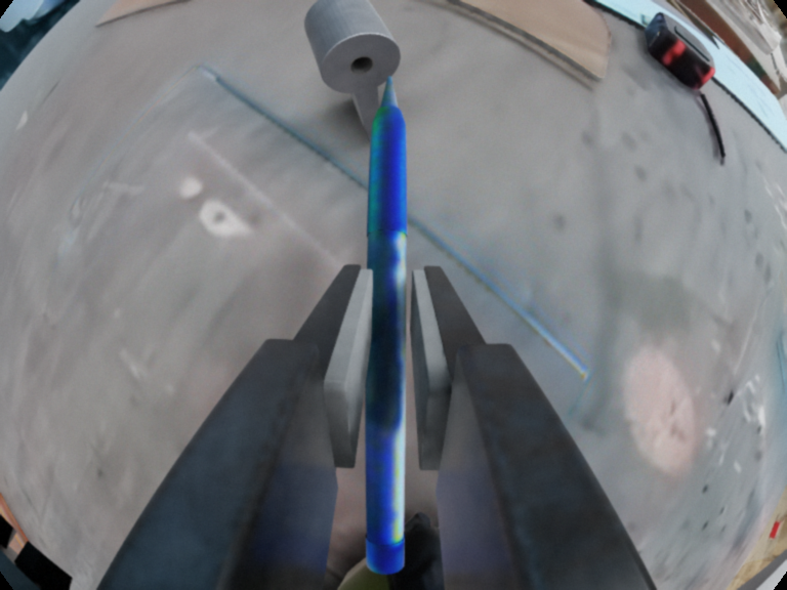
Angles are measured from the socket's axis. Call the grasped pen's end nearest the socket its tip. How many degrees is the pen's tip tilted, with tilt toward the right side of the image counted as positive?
18°
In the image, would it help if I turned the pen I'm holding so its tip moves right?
No
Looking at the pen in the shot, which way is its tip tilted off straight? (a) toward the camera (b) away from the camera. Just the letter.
b
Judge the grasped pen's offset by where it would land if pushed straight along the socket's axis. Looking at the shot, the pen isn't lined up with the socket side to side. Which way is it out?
Right
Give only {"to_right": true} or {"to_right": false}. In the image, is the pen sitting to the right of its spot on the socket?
{"to_right": true}
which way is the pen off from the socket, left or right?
right
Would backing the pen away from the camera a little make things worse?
Yes
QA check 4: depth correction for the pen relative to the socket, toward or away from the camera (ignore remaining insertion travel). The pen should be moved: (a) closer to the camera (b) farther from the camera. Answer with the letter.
a
